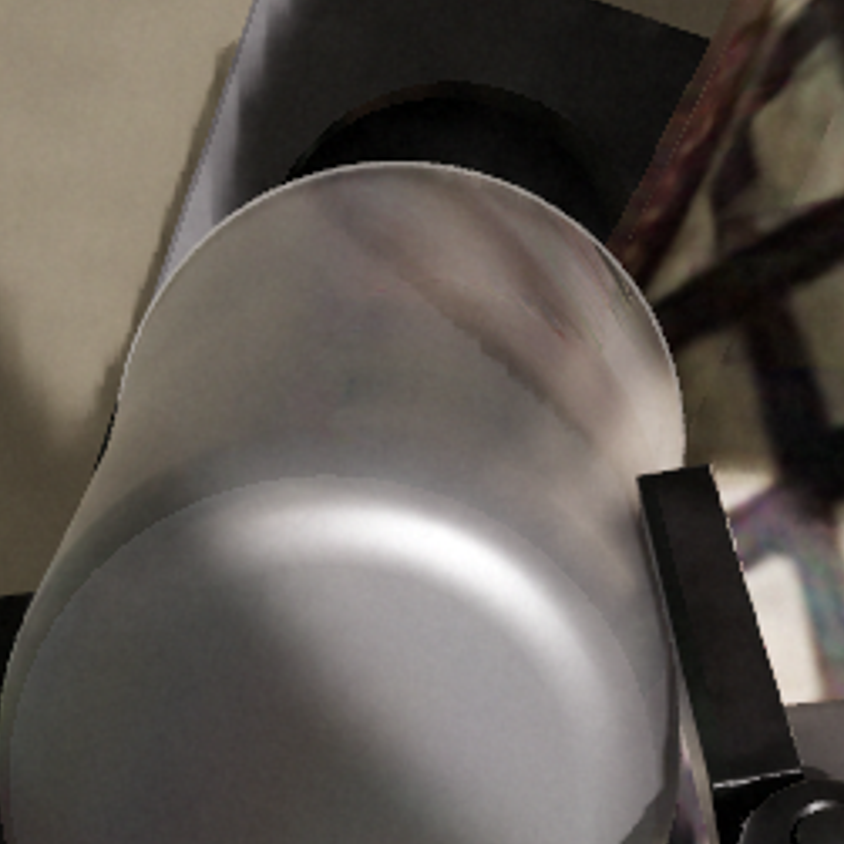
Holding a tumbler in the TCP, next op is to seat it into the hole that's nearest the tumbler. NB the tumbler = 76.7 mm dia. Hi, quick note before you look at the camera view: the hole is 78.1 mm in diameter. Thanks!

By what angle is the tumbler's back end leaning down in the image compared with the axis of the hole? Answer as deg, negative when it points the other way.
8
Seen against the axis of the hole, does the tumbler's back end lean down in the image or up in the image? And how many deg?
Down, 8°
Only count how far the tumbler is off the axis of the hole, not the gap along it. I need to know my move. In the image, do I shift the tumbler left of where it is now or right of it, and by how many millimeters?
Right of it, 16 mm
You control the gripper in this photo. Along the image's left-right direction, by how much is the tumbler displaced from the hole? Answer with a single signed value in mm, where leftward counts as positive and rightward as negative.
+16 mm
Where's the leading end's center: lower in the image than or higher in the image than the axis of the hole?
Lower
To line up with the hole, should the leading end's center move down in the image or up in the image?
Up
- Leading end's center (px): x=400, y=443
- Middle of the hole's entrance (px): x=454, y=276
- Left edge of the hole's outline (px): x=258, y=276
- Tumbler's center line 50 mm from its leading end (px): x=377, y=556
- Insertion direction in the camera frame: [-0.08, 0.00, 1.00]
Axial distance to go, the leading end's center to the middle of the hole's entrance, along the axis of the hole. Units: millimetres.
Hard to tell when looking along the axis: about 85 to 120 mm. A side view would settle it.
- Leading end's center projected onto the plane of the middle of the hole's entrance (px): x=374, y=388
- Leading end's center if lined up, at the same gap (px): x=518, y=278
